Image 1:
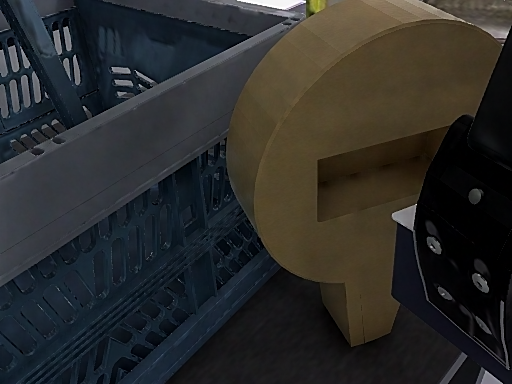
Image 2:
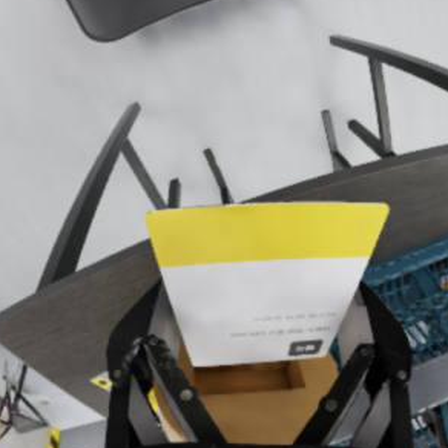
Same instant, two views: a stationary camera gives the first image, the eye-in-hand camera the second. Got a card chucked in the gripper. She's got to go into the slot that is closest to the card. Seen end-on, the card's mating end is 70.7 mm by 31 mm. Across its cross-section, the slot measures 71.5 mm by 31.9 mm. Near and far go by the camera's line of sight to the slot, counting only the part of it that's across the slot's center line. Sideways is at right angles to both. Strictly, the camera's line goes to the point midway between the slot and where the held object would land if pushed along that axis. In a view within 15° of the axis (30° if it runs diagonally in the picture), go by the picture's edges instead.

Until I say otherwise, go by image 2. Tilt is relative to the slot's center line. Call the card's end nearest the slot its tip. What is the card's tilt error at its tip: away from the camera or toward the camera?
The tip is off by 12° away from the camera.
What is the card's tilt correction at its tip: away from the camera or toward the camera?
The tip needs 12° toward the camera.
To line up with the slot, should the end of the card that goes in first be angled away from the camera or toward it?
toward
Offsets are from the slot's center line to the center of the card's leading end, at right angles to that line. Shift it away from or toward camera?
Away
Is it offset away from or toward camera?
Toward
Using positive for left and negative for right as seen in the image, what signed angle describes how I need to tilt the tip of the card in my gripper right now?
5°
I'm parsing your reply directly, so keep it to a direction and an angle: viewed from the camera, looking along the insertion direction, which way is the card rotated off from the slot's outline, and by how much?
clockwise 3°
